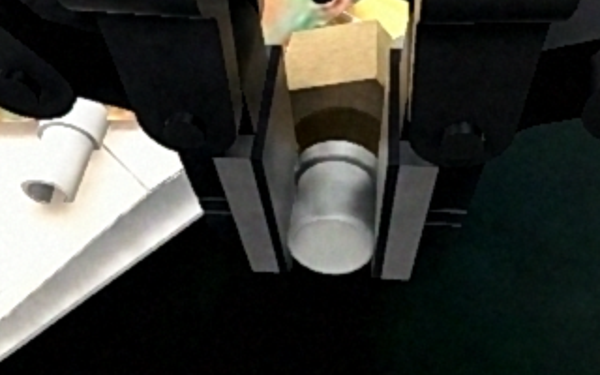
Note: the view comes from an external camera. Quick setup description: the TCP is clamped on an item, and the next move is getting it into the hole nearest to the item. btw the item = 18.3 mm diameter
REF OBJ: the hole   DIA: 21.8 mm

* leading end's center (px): (338, 177)
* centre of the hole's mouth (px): (340, 155)
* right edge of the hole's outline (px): (396, 160)
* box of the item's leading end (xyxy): [292, 139, 384, 212]
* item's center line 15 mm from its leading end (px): (332, 230)
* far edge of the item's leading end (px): (335, 212)
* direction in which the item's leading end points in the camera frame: [0.09, -0.66, 0.75]
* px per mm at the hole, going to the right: 5.1
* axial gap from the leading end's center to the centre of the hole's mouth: 2.9 mm
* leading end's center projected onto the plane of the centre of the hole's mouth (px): (339, 169)
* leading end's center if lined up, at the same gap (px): (339, 163)
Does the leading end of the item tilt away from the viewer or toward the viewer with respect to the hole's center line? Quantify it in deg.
toward, 0.8°
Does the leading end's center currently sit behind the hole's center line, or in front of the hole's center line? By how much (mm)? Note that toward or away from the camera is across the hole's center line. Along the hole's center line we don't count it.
behind, 3.5 mm
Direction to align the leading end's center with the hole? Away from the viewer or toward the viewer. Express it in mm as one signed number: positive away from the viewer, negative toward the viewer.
-3.5
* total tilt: 0.9°
